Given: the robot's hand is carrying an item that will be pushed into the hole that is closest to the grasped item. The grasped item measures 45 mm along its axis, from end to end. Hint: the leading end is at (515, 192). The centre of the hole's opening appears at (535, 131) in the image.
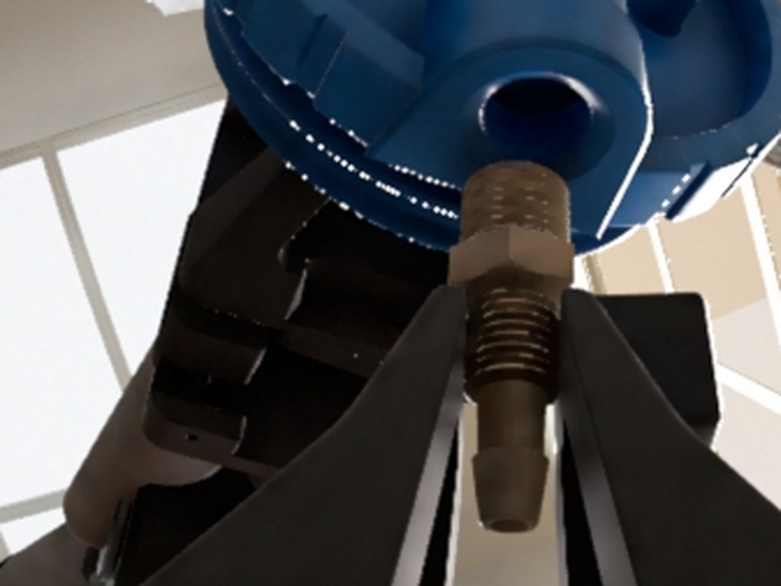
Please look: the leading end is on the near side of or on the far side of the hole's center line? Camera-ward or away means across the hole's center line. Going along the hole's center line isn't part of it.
far side

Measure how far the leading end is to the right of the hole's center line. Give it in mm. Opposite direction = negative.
-2.5

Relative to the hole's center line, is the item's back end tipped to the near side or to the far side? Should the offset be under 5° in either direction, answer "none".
none

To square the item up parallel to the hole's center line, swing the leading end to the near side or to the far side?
far side

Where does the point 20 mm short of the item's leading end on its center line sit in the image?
(513, 326)

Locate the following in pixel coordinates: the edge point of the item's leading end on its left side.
(462, 191)

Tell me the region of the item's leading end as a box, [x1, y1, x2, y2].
[462, 157, 568, 224]

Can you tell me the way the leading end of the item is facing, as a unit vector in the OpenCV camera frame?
[0.03, -0.70, 0.71]

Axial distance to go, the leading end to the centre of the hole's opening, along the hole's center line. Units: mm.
1.7 mm

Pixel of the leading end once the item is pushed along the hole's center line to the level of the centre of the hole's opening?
(515, 182)
